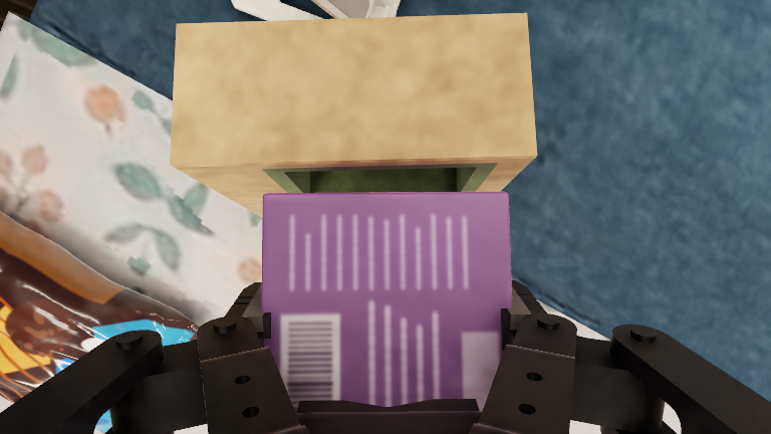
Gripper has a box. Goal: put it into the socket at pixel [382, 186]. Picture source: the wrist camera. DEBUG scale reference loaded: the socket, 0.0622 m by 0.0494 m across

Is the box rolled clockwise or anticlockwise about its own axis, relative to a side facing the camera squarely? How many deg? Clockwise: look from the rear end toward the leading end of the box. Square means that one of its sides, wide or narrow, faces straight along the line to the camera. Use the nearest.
clockwise, 1°
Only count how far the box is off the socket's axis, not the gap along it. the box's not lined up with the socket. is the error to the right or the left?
to the right
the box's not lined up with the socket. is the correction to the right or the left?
to the left
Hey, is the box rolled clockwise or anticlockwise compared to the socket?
clockwise
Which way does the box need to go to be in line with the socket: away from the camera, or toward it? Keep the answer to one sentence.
It needs to go away from the camera.
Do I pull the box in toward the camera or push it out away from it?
Push it out away from the camera, 34.6 mm.
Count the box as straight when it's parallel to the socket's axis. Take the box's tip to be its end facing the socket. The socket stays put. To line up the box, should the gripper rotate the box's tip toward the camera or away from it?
Rotate the tip 4° away from the camera.
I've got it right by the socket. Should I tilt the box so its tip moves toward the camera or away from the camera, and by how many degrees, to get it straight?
Tip away from the camera, 4°
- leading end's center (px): (384, 203)
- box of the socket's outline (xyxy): [283, 167, 476, 200]
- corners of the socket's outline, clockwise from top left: (283, 172), (476, 167), (457, 197), (310, 200)
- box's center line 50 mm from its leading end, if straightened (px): (388, 378)
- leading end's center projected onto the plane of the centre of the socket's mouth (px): (383, 161)
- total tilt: 4°
